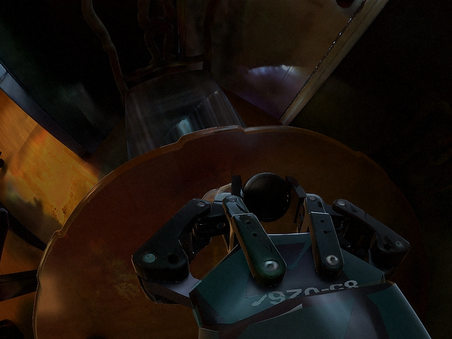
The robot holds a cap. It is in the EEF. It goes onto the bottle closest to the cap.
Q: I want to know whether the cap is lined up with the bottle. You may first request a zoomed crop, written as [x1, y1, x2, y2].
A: [160, 140, 290, 270]
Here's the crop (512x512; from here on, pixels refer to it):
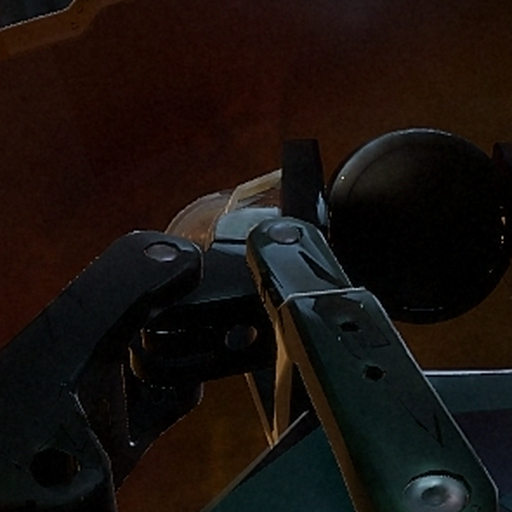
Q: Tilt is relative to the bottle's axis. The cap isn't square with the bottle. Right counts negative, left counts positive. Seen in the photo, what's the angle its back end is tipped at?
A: 7°
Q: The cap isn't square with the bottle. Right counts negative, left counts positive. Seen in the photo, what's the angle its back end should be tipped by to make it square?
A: -7°
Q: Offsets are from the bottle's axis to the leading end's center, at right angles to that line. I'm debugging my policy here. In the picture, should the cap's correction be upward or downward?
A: Upward
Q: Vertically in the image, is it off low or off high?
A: Low
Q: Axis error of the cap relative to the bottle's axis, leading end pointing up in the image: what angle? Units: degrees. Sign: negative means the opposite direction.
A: 15
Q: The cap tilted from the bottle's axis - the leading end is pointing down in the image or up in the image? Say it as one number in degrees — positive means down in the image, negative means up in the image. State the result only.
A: -15
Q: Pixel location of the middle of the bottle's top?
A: (284, 232)
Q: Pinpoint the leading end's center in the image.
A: (406, 219)
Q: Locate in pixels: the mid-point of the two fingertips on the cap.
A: (400, 182)
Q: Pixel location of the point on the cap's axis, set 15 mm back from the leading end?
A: (422, 226)
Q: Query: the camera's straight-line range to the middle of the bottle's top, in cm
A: 18.7 cm
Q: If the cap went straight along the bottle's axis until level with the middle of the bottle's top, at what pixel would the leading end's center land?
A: (367, 240)
